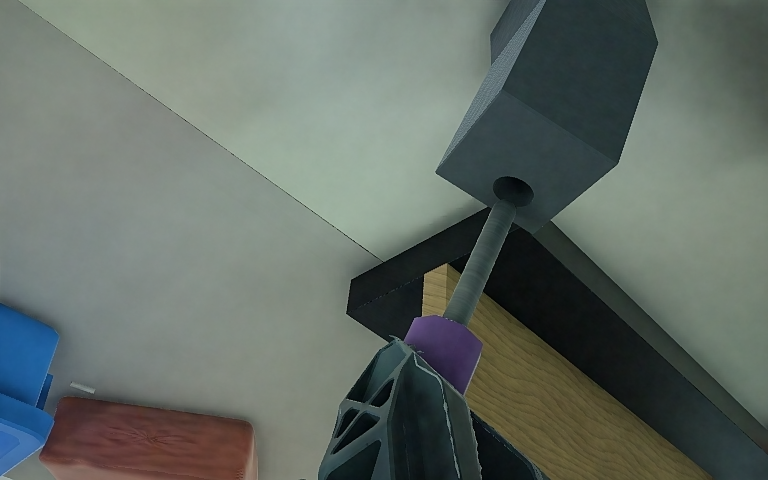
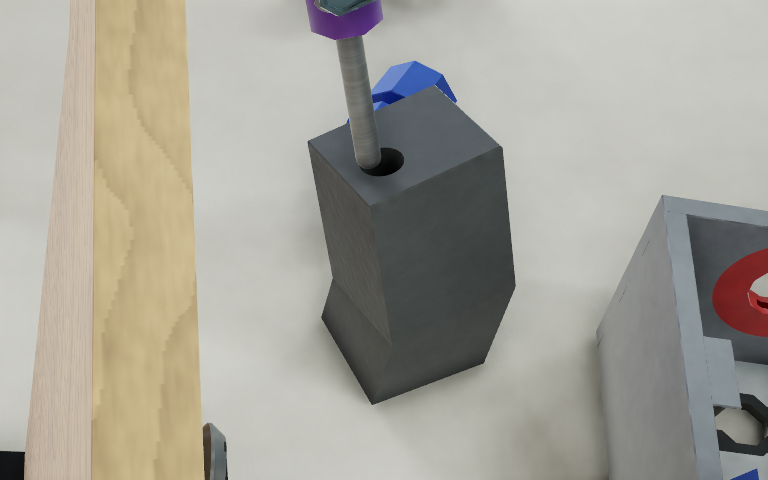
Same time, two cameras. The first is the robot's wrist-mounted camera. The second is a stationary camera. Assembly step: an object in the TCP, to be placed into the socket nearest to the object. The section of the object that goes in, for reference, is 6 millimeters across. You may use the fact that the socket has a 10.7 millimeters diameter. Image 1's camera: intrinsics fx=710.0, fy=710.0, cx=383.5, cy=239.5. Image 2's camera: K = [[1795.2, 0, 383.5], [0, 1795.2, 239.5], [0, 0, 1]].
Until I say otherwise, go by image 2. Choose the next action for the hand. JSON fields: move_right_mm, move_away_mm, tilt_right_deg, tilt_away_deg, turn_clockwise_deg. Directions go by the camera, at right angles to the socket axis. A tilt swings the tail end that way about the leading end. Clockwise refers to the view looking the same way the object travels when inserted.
{"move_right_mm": 2.9, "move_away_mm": 2.2, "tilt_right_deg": 0, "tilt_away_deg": 0, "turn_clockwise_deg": 0}
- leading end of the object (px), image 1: (507, 202)
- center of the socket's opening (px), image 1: (513, 191)
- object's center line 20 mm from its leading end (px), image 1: (481, 262)
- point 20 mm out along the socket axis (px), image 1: (487, 251)
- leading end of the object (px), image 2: (370, 166)
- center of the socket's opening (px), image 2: (381, 161)
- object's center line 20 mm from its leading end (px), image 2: (358, 98)
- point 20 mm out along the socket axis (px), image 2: (371, 94)
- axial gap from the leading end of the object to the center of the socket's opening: 1.0 mm
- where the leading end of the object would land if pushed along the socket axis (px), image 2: (370, 169)
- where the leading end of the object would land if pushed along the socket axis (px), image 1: (509, 200)
